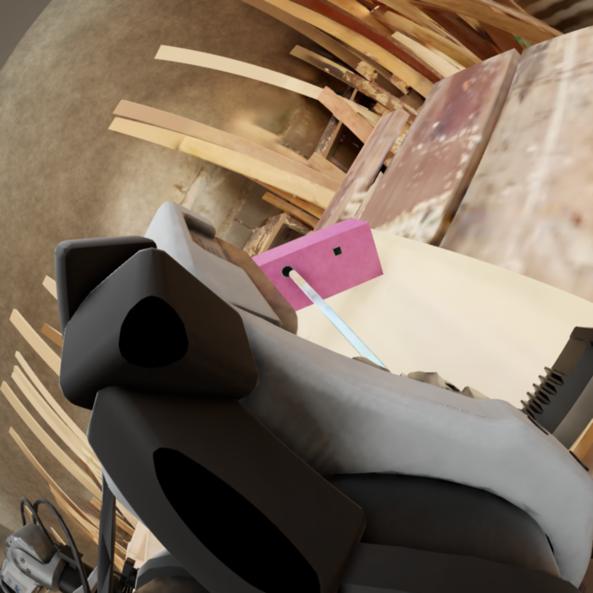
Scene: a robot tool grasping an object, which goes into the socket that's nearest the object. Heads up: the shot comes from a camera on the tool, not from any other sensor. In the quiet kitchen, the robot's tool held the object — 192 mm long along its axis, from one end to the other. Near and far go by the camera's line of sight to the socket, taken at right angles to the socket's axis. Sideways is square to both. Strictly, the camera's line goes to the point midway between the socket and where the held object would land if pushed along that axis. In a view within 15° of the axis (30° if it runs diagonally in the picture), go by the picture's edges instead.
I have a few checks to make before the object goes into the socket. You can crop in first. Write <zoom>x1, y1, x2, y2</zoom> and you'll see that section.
<zoom>260, 220, 360, 320</zoom>
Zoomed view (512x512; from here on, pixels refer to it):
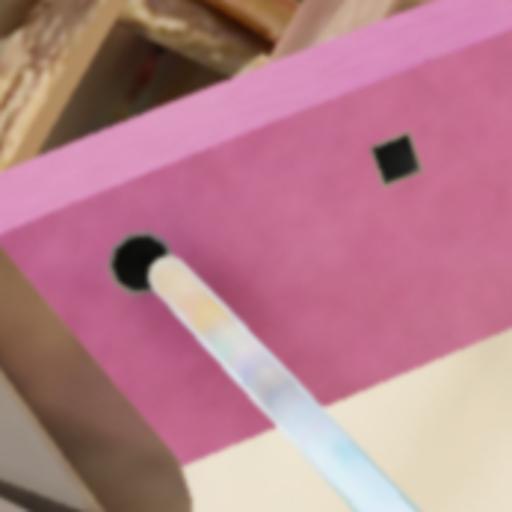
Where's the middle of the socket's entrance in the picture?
x=141, y=263
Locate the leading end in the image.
x=163, y=270
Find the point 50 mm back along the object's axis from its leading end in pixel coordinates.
x=285, y=401
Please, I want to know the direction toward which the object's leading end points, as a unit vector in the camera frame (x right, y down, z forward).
[-0.34, -0.42, 0.84]
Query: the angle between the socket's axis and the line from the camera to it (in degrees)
16 deg
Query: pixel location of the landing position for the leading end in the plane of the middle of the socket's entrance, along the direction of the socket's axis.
x=162, y=268
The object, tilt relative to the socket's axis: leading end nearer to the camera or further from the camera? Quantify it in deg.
Nearer, 11 deg
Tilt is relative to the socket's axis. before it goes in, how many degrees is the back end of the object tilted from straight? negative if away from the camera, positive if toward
-11°
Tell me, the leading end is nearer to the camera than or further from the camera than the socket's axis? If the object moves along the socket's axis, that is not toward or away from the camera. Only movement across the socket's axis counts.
Further
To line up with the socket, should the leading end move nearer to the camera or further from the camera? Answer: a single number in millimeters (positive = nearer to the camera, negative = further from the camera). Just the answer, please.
2.6
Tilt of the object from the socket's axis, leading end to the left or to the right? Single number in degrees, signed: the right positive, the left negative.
-6
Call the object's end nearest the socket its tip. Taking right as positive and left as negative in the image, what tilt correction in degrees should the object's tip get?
6°
